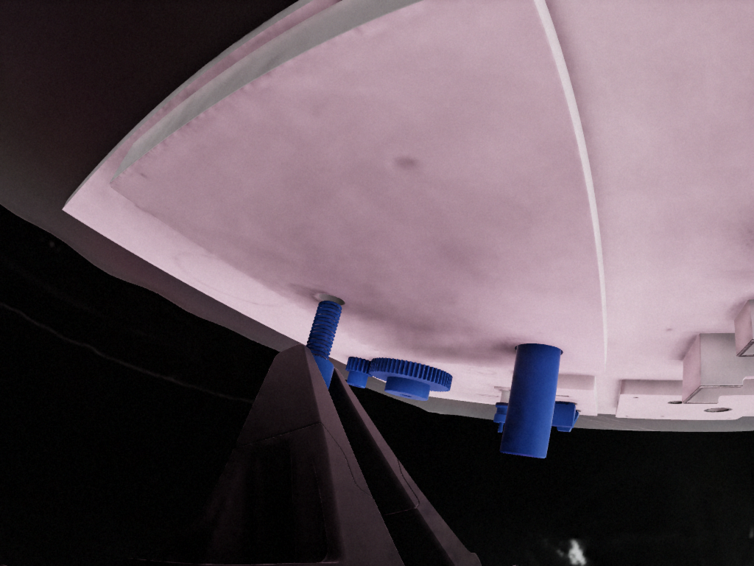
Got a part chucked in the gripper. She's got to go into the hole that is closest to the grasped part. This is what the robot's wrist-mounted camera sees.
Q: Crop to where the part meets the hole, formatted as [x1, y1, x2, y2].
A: [280, 260, 390, 370]
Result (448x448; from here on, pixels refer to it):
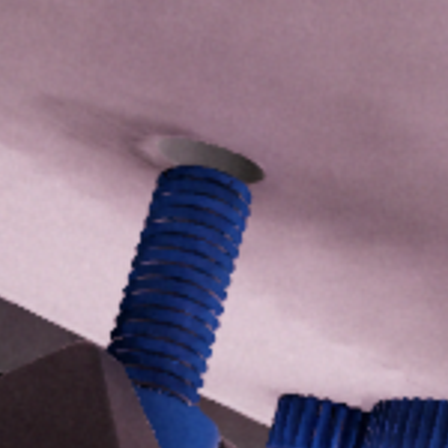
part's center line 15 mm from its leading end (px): (158, 353)
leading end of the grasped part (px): (205, 189)
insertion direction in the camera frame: [0.24, -0.90, 0.36]
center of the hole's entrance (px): (209, 162)
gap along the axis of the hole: 2 mm
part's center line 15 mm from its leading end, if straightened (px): (155, 362)
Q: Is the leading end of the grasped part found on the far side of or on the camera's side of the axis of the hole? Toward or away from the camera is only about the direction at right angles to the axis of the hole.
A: far side
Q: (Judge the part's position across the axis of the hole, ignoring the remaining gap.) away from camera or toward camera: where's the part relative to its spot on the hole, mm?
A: away from camera, 3 mm
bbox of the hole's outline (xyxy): [156, 139, 262, 183]
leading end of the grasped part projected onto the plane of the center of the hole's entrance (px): (210, 172)
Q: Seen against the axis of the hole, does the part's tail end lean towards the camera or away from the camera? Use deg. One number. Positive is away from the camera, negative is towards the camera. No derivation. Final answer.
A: -11
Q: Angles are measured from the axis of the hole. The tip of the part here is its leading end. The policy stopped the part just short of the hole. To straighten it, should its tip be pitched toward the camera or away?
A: Its tip should be pitched toward the camera.
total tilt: 11°
